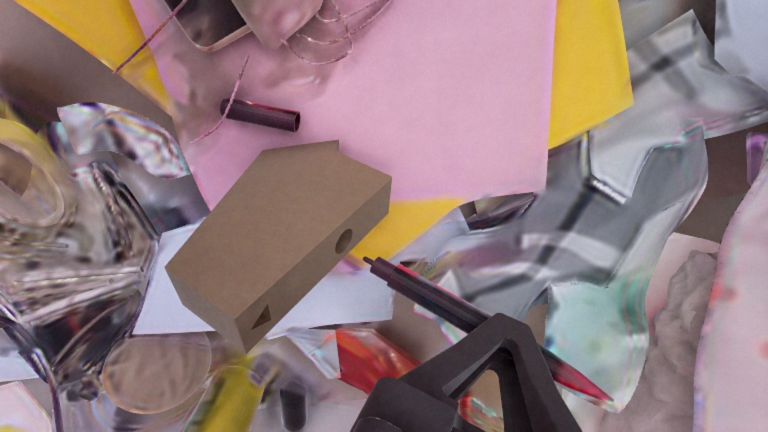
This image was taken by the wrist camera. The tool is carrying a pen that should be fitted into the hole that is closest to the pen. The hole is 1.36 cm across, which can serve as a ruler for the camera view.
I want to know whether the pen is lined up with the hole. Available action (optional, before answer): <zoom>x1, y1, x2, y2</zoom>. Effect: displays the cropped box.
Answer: <zoom>330, 180, 460, 310</zoom>
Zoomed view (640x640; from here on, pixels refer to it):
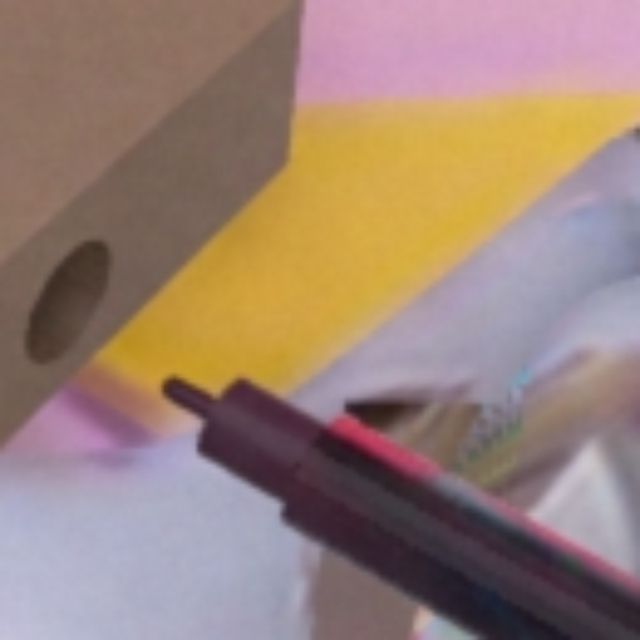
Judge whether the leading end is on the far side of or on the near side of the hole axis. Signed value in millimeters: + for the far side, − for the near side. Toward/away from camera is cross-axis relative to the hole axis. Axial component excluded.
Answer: 5.8
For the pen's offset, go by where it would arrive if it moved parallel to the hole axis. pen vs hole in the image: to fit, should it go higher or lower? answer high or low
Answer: high
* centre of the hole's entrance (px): [69, 302]
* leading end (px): [163, 382]
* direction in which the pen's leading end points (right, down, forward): [-0.83, -0.43, 0.36]
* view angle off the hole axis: 65 degrees
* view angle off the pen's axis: 69 degrees
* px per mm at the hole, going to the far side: 4.3
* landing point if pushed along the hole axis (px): [78, 334]
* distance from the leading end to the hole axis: 6.3 mm
